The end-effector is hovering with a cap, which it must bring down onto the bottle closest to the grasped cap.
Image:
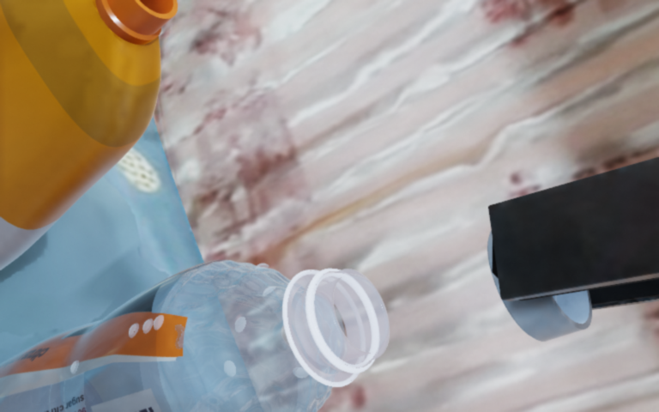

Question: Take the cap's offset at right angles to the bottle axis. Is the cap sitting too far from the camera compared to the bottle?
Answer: Yes
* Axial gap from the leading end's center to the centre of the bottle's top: 52.3 mm
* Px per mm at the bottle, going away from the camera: 1.8
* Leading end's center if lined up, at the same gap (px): (505, 255)
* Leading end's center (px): (519, 282)
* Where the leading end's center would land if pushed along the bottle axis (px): (373, 335)
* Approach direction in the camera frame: [-0.74, 0.39, 0.55]
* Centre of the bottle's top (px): (360, 312)
